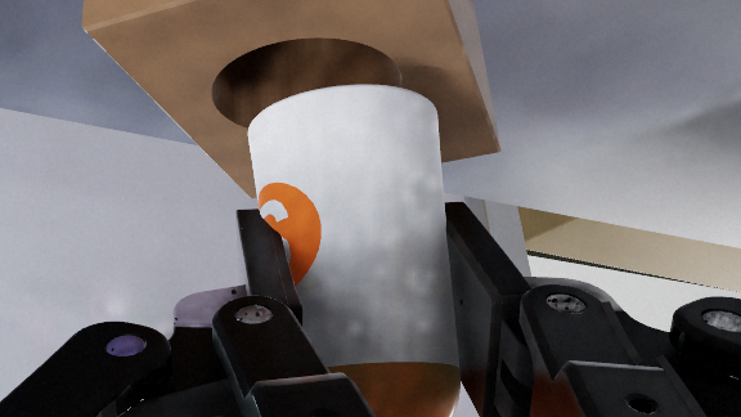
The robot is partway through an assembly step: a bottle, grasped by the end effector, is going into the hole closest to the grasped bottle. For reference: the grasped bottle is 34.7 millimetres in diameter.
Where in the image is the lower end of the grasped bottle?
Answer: (340, 123)
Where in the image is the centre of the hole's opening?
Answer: (305, 91)
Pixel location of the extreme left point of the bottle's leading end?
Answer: (248, 133)
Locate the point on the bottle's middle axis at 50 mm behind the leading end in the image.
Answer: (372, 400)
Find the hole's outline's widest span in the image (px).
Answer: 191 px
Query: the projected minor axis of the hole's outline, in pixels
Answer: 96 px
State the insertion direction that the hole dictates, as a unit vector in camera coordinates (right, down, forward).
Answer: [0.00, -0.89, 0.46]
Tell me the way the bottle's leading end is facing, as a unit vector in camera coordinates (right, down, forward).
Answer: [-0.03, -0.92, 0.38]
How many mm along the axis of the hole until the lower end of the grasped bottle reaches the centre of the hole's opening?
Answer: 7.8 mm
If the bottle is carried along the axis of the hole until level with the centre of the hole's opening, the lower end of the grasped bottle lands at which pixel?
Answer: (337, 87)
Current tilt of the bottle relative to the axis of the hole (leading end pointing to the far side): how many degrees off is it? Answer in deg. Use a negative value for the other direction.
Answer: -6
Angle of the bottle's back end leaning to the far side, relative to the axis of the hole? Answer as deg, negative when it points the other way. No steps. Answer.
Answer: +6
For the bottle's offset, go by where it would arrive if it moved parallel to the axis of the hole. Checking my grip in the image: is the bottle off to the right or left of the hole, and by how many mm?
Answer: Right, 6.0 mm
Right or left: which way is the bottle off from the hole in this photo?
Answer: It's off to the right.
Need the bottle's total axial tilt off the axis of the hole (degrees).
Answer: 6 deg
